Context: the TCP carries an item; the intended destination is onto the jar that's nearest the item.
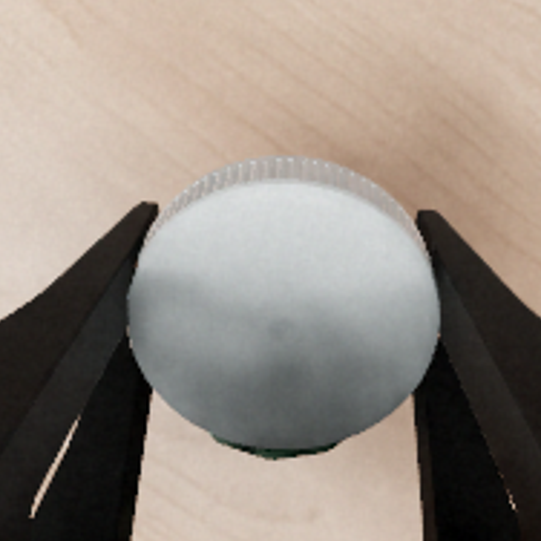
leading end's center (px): (284, 296)
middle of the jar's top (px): (280, 361)
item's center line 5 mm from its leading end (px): (283, 314)
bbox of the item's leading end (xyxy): [137, 155, 431, 413]
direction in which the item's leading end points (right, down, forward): [0.03, -0.30, 0.95]
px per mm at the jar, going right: 6.5
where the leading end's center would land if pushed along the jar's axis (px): (284, 278)
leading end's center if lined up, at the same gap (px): (280, 386)
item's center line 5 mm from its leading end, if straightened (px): (284, 307)

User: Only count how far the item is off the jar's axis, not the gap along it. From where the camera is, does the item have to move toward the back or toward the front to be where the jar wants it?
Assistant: back

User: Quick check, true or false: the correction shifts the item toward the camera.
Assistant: False

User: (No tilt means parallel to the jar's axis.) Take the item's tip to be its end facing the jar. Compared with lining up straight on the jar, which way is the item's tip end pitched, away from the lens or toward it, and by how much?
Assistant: Toward the lens, 12.7°

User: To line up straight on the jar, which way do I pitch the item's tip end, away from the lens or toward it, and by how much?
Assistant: Away from the lens, 12.7°
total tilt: 12.7°
